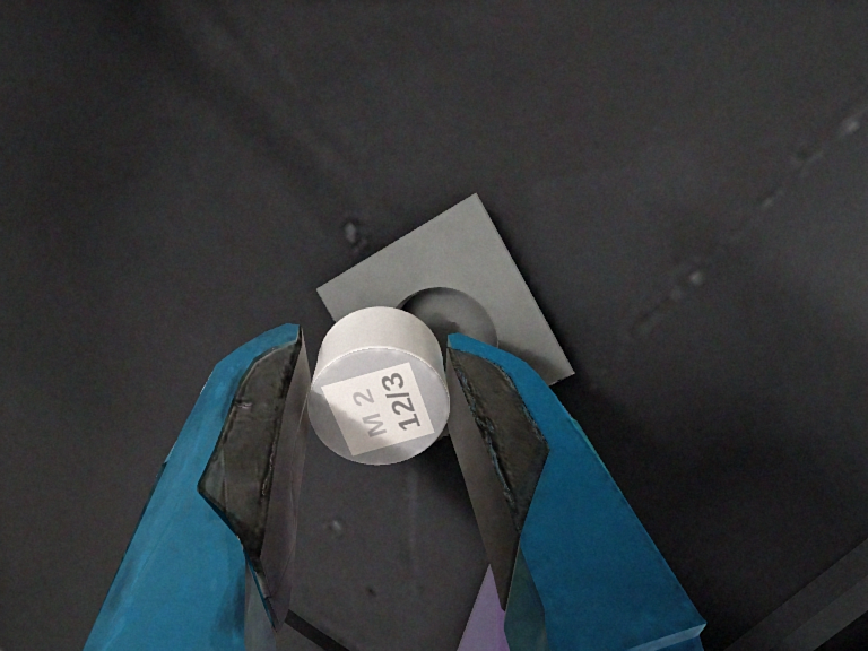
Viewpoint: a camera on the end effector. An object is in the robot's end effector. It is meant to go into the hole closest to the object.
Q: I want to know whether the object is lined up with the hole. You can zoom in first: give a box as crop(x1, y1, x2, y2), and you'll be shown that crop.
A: crop(230, 210, 530, 510)
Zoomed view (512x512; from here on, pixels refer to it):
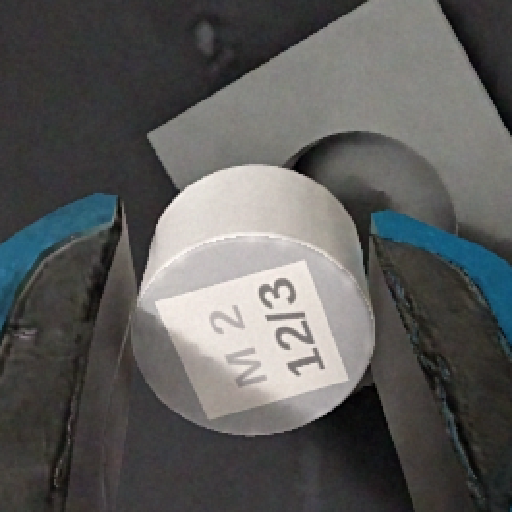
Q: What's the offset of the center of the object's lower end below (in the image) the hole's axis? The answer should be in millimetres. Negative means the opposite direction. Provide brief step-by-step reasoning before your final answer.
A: Leading end at (257, 262), hole at (356, 231)
Gap along the axis ≈ 19.1 mm
Pushed straight in, it lands at (279, 243)
Its miss has a component of 14.1 px down in the image
Scale that way ≈ 4.46 px/mm
Offset = 14.1 / 4.46 = 3.2 mm
Answer: 3.2
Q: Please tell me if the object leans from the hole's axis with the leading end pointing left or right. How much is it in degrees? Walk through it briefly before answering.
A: Leading end at (257, 262)
20 mm back along its center line: (256, 318)
If it were straight, that would be at (226, 288)
The difference has a component of 26.6 px right
At about 5.7 px/mm, that's 26.6 / 5.7 = 4.7 mm
Its tail end leans asin(4.7 / 20) = 14° that way, so its leading end points left
Answer: Left, 14 degrees
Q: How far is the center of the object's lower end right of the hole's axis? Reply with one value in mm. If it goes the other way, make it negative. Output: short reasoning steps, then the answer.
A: Leading end at (257, 262), hole at (356, 231)
Gap along the axis ≈ 19.1 mm
Pushed straight in, it lands at (279, 243)
Its miss has a component of 77.1 px left
Scale that way ≈ 4.46 px/mm
Offset = 77.1 / 4.46 = 17.3 mm
Answer: -17.3
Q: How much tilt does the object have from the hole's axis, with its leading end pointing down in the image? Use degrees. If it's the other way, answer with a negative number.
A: -16
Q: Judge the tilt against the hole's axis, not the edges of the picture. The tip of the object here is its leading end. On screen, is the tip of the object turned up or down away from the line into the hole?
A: up
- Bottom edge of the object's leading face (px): (259, 350)
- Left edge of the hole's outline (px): (259, 229)
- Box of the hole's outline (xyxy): [260, 131, 457, 328]
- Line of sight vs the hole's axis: 12 degrees
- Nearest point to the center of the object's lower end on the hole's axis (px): (344, 249)
